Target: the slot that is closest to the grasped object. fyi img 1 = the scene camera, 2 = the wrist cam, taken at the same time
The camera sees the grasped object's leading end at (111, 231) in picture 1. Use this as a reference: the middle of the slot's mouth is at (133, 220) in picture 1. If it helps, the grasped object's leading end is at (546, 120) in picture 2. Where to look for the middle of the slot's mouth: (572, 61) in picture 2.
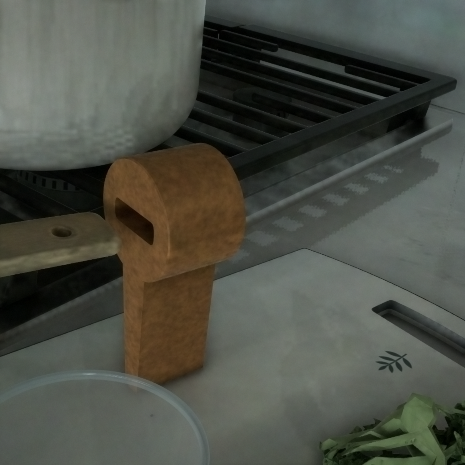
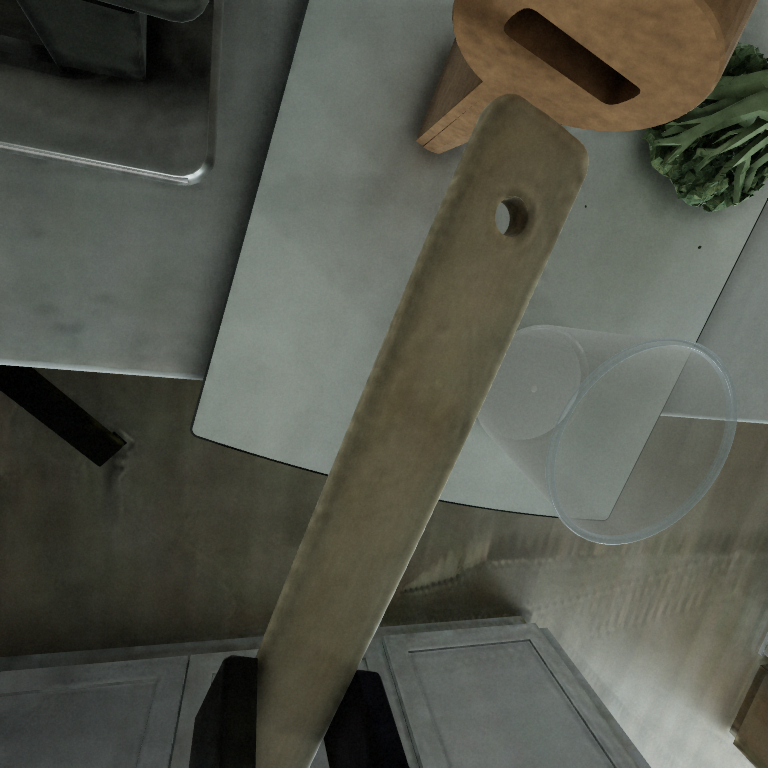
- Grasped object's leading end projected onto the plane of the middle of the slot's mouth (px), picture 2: (569, 66)
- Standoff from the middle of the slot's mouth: 10.2 mm
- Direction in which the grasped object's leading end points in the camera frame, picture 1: [0.81, -0.16, 0.56]
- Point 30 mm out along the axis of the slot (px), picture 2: (505, 216)
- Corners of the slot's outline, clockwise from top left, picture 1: (115, 195), (154, 224), (153, 247), (114, 217)
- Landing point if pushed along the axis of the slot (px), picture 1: (134, 225)
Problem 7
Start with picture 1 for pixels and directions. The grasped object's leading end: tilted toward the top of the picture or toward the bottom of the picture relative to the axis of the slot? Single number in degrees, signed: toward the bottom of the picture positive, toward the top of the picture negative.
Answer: 4
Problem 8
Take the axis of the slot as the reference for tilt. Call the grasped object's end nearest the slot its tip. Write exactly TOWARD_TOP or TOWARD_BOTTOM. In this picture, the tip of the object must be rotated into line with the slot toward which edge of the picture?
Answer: TOWARD_TOP
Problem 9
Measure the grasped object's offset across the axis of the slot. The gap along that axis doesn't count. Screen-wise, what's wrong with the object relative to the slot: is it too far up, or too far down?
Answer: It's too far down on the screen.
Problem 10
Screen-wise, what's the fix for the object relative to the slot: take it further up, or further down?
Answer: Take it further up on the screen.
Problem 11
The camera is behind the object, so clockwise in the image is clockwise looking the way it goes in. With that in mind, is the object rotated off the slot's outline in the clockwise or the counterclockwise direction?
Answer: It's rotated off in the clockwise direction.
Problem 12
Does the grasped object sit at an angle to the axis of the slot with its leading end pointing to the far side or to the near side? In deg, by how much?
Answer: 0°
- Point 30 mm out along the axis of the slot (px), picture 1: (62, 238)
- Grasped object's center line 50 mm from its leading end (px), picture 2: (443, 353)
